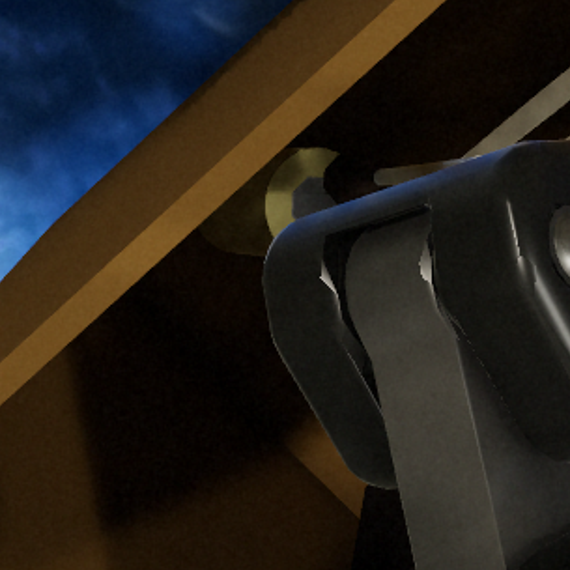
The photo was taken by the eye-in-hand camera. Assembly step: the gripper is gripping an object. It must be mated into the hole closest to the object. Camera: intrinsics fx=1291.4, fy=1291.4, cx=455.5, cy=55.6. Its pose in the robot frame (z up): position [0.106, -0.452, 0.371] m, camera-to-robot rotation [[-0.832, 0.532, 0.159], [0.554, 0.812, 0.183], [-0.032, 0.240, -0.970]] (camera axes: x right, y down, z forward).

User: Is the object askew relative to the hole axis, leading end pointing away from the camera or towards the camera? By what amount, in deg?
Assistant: 3° towards

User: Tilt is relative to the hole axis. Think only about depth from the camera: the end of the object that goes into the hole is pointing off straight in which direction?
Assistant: Toward the camera

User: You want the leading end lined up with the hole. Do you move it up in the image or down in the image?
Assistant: down

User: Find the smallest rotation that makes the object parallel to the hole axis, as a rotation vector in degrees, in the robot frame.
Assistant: [1, 4, 0]

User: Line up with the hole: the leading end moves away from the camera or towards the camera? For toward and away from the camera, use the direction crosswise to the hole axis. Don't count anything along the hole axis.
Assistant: away

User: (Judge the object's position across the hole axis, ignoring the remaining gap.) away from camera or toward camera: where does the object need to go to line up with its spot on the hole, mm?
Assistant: away from camera, 4.3 mm

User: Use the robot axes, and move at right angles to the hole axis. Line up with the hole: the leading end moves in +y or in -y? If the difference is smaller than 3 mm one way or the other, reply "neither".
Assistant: +y

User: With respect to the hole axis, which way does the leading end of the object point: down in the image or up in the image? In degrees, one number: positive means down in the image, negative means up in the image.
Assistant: 2

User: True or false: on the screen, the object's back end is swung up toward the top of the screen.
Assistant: True
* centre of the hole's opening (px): (317, 204)
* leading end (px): (336, 180)
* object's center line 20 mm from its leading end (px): (380, 177)
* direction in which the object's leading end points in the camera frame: [-0.58, 0.11, 0.81]
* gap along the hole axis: 18.8 mm
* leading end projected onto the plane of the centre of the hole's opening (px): (302, 180)
